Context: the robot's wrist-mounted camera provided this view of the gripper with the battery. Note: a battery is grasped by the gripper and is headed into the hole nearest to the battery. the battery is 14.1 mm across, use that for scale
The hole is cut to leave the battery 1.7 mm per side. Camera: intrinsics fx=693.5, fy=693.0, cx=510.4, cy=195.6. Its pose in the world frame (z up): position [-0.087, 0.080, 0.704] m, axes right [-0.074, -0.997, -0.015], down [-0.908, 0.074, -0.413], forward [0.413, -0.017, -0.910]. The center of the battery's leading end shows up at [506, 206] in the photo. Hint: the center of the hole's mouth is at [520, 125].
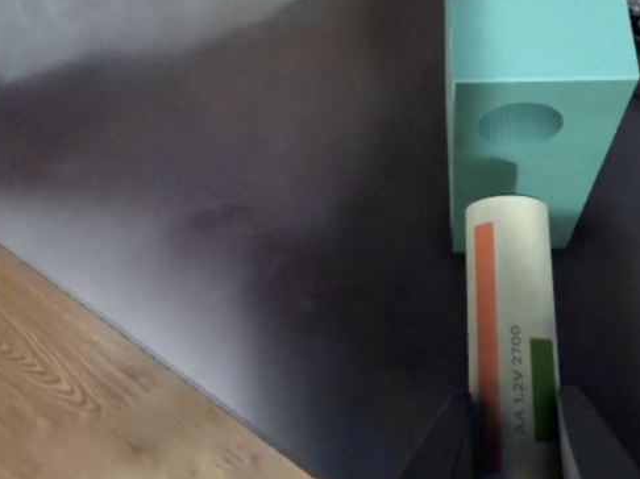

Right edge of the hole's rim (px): [563, 122]
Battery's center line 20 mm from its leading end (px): [511, 321]
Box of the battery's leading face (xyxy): [465, 191, 547, 220]
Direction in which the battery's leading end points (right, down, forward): [-0.04, -0.93, 0.37]
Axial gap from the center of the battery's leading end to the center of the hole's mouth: 0.0229 m
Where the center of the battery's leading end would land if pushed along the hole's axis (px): [497, 94]

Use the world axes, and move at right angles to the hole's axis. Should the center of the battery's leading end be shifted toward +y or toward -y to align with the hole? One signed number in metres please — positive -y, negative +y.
0.0042

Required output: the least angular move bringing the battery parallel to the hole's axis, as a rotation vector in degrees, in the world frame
[0, 3, 2]

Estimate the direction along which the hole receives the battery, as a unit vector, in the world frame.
[1.00, 0.00, 0.00]

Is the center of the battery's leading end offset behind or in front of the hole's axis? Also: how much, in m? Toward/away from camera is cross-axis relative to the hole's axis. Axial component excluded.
0.0123 m in front

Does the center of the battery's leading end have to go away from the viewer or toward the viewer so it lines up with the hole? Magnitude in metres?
0.0123 m away

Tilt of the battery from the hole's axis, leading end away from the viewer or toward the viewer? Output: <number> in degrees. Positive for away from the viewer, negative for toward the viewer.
-3

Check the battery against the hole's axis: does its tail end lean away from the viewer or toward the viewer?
Away
